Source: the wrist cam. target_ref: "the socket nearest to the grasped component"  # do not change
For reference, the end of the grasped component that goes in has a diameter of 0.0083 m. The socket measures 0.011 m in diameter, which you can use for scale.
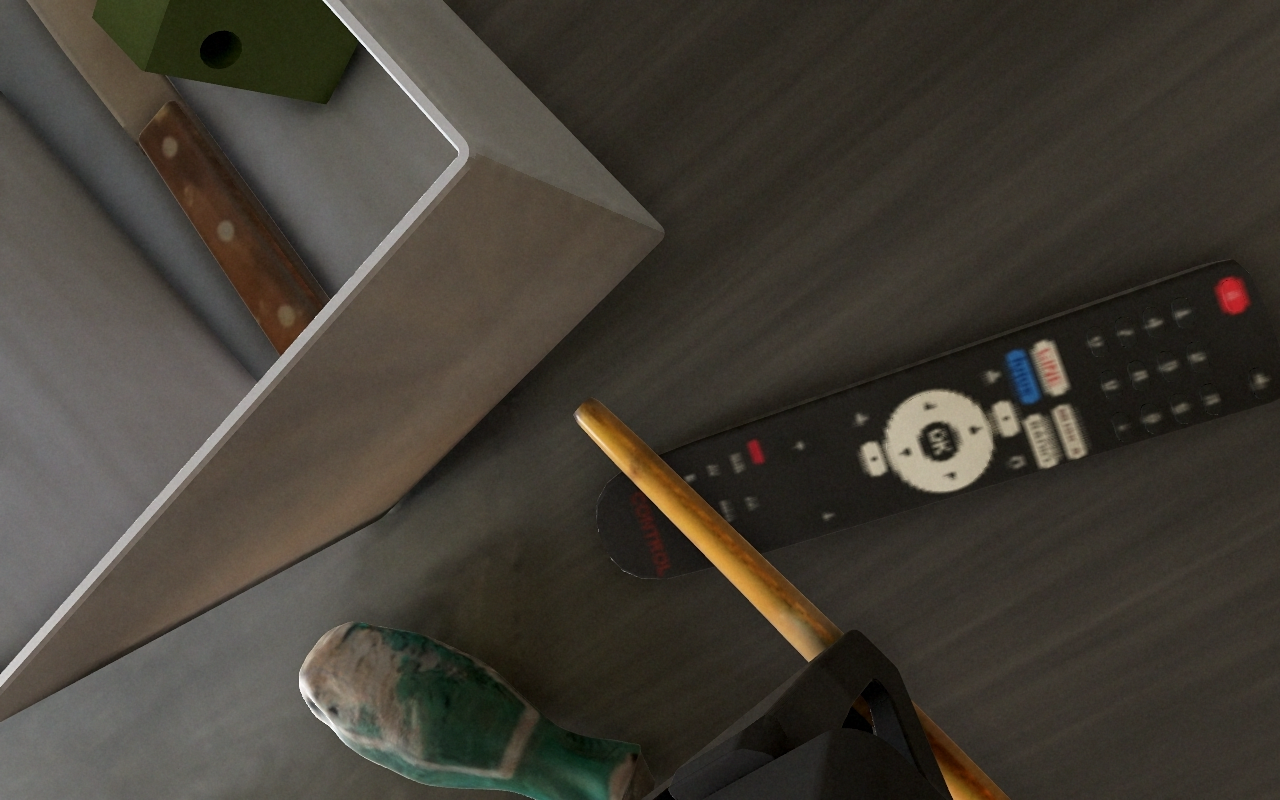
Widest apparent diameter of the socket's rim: 44 px
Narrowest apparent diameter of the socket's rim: 37 px
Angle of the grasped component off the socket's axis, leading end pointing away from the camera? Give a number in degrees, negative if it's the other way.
-0.8
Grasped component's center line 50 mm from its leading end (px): [728, 551]
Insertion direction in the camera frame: [-0.69, -0.72, 0.08]
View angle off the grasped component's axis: 83.0°
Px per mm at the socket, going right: 3.9
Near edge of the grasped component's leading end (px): [581, 404]
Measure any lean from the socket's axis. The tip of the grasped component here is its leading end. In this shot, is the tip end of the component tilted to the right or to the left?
It's tilted to the left.
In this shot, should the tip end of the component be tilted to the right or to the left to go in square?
It should be tilted to the right.
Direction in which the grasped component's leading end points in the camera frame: [-0.71, -0.70, 0.07]
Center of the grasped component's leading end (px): [582, 406]
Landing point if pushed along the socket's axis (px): [237, 45]
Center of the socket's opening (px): [221, 50]
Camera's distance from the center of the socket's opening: 22.6 cm
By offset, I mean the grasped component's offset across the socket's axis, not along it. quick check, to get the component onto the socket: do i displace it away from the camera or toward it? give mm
toward the camera, 1.9 mm
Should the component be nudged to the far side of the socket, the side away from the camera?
No
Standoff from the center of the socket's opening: 132.1 mm
